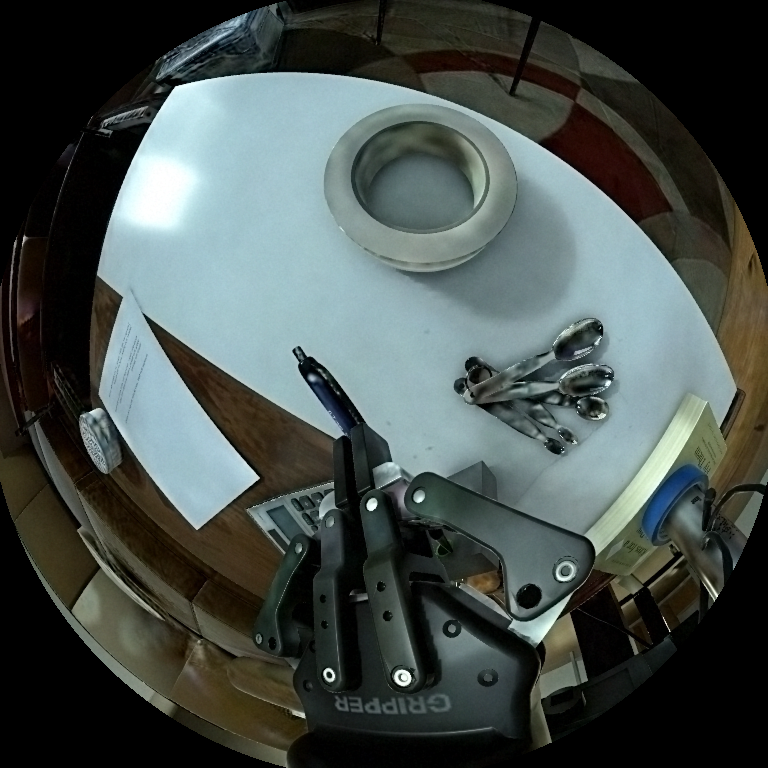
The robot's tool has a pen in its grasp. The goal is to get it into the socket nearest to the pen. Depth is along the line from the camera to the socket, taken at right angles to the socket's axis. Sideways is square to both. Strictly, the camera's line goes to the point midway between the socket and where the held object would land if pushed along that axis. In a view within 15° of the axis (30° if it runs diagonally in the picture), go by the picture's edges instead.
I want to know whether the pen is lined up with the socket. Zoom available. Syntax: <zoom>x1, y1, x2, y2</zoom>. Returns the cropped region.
<zoom>400, 520, 500, 620</zoom>
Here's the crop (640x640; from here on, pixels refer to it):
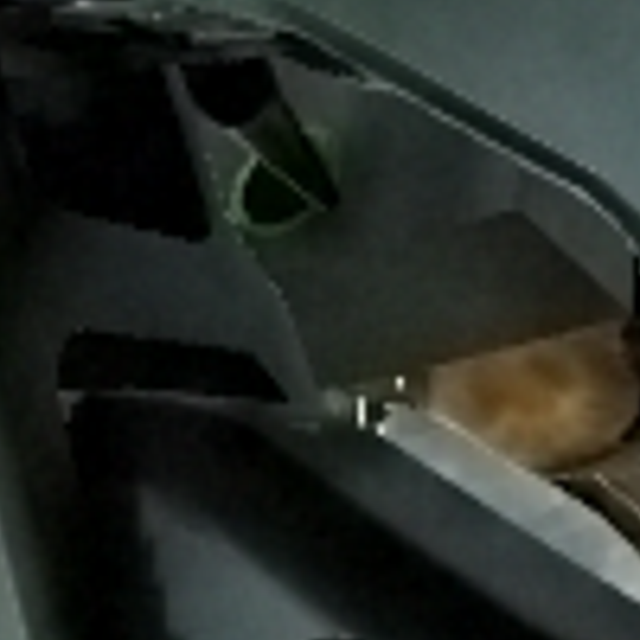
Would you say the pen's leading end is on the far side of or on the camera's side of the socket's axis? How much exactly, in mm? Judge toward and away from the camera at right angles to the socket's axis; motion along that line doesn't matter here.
camera's side, 7.9 mm
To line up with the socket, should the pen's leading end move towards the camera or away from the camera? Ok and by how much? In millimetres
away, 7.9 mm
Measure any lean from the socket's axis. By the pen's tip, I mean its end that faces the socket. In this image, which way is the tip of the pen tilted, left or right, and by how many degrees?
Left, 6 degrees
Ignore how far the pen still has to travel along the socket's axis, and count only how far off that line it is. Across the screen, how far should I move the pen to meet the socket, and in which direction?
1.2 mm to the left
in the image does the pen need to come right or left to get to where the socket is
left
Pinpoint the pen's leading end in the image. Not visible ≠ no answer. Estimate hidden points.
(334, 205)
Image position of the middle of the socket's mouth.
(286, 180)
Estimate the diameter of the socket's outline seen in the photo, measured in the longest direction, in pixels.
108 px
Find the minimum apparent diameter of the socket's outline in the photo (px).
68 px
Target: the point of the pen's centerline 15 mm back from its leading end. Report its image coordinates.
(254, 111)
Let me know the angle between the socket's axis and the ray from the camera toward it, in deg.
48°
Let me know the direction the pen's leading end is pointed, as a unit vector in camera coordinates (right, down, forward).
[0.58, 0.81, 0.05]
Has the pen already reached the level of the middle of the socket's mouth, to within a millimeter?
yes
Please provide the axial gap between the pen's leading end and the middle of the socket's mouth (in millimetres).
0.1 mm
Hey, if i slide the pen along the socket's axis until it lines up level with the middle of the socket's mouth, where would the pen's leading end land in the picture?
(335, 206)
